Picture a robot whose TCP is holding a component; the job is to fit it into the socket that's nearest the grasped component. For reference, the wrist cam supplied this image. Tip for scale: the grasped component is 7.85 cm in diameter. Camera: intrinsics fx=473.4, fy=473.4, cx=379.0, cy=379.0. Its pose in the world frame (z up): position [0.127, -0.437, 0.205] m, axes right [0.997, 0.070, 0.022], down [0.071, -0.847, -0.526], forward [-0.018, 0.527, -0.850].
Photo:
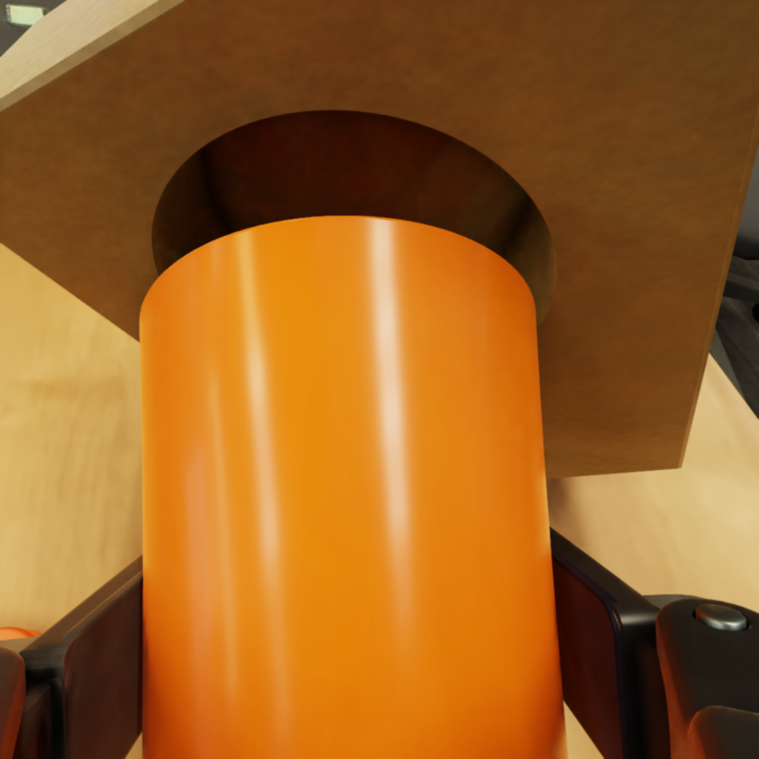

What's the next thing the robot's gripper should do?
Tilt the component's back end 8° to the left and 6° nearer to the camera, pivoting on its leading end. Move the component 0.9 mm to the right and 6.2 mm nearer to the camera. Then push it straight in.
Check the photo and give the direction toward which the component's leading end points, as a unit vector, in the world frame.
[-0.14, 0.98, 0.12]
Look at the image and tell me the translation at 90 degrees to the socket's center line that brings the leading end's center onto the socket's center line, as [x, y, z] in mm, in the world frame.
[1.5, 0.0, 6.1]
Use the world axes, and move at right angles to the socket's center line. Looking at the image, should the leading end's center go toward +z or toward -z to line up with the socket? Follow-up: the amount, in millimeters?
6.1 mm +z
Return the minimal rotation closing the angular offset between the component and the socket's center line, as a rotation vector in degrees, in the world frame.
[-7, 0, -8]
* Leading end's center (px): (344, 349)
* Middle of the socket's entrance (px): (354, 303)
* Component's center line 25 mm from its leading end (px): (349, 464)
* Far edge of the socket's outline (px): (342, 396)
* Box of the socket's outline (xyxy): [151, 112, 555, 398]
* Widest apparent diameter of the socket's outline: 407 px
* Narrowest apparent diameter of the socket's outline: 284 px
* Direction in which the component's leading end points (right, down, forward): [-0.07, -0.91, 0.42]
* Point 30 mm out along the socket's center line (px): (338, 432)
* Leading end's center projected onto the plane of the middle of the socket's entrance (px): (348, 321)
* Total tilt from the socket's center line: 10°
